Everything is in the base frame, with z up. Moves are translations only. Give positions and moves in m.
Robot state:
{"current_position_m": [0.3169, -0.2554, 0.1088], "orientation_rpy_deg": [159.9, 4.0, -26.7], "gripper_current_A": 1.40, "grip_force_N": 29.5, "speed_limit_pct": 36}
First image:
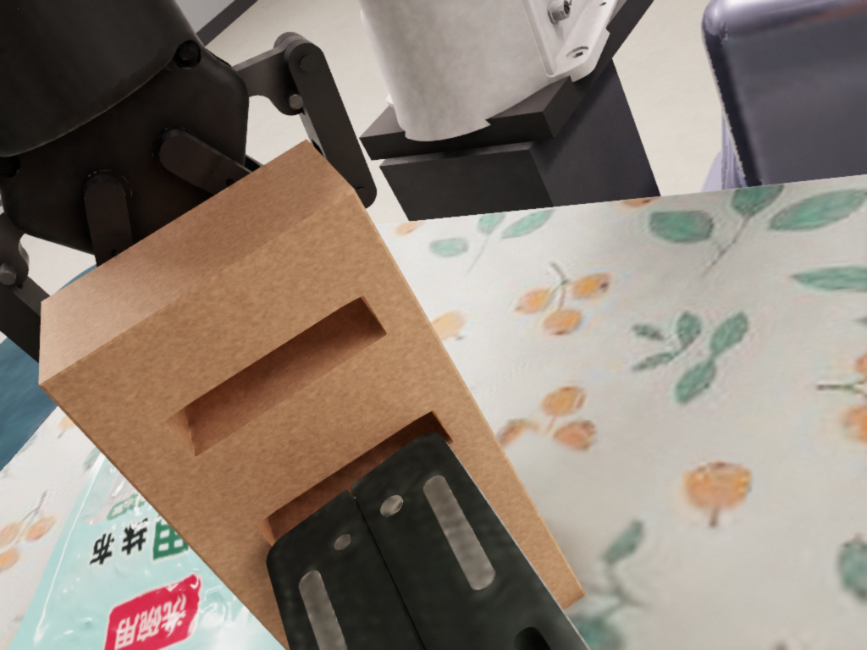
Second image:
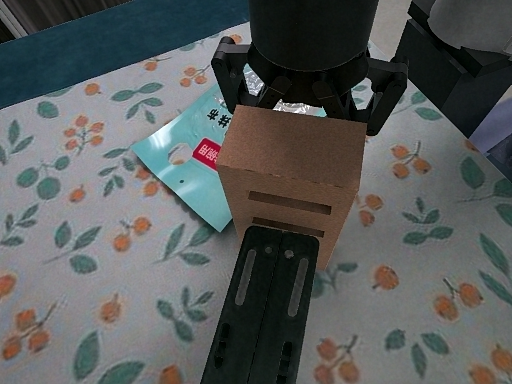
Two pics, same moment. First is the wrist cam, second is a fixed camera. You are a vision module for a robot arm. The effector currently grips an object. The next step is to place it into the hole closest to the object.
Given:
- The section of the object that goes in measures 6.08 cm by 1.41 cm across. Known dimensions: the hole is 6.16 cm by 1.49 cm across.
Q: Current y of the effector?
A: -0.2554
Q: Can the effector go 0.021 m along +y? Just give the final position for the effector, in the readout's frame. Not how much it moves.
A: [0.3169, -0.2344, 0.1088]
